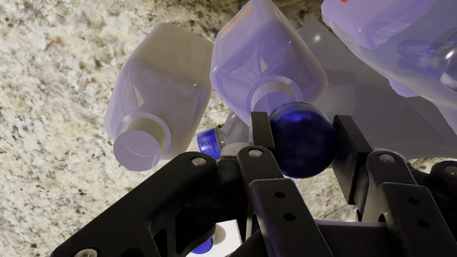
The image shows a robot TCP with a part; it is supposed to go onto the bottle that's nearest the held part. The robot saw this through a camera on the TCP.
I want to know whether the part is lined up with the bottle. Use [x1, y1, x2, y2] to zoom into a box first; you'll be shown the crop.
[220, 60, 340, 180]
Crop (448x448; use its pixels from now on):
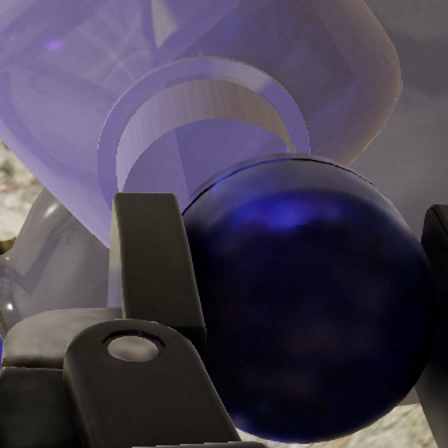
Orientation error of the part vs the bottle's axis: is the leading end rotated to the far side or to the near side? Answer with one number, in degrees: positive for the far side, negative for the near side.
8
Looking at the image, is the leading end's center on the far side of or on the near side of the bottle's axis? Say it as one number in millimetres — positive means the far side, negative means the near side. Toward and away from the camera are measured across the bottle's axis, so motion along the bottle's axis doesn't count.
-0.3
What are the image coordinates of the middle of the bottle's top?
(214, 207)
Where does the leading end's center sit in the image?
(282, 274)
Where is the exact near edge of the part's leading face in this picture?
(248, 157)
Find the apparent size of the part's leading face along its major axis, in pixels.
255
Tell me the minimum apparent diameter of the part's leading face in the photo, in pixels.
235
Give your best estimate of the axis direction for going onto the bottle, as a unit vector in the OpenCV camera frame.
[0.01, -0.44, 0.90]
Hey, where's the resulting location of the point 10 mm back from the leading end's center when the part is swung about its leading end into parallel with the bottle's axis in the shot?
(295, 313)
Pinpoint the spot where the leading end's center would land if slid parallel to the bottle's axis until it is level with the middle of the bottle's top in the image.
(256, 193)
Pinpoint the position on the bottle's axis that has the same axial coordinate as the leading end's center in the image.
(236, 289)
